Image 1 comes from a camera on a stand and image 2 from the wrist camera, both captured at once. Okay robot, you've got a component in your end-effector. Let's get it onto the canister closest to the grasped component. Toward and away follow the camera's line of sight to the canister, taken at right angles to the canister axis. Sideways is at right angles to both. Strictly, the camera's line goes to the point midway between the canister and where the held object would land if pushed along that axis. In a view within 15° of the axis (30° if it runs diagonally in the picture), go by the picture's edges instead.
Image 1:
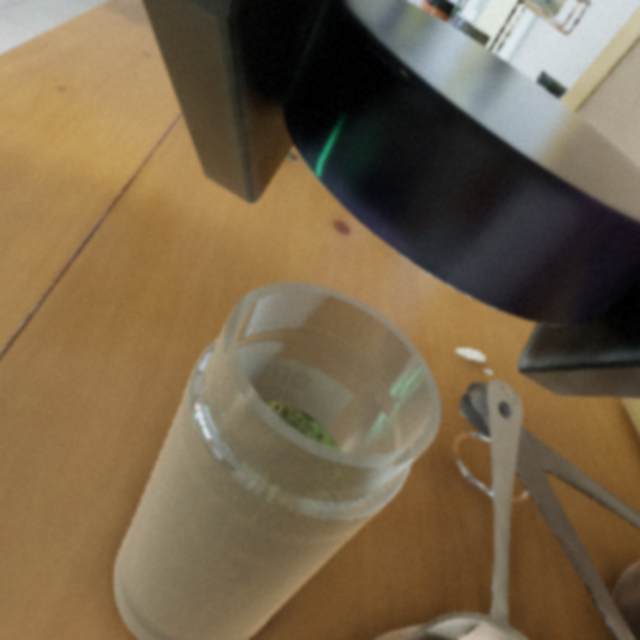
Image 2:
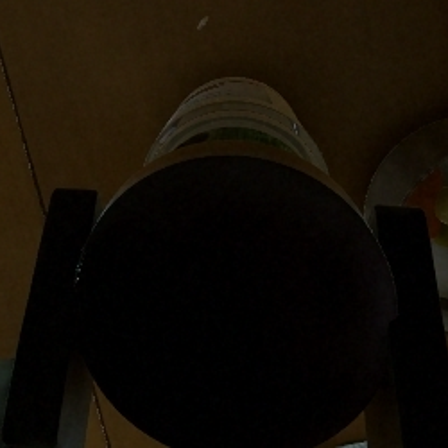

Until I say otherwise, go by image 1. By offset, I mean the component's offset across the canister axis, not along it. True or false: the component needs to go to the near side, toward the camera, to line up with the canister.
False
